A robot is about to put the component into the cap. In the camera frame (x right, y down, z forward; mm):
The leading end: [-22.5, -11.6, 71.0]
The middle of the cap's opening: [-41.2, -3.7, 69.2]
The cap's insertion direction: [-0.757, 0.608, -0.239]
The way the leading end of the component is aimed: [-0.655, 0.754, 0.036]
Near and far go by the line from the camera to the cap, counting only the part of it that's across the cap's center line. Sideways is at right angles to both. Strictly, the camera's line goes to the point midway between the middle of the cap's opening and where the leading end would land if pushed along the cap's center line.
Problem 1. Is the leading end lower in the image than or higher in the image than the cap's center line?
lower
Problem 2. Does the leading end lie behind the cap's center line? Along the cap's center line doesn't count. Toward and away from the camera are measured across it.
no
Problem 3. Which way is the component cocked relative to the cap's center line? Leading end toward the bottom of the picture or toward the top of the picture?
down
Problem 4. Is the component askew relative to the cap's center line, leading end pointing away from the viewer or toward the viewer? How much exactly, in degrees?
12° away
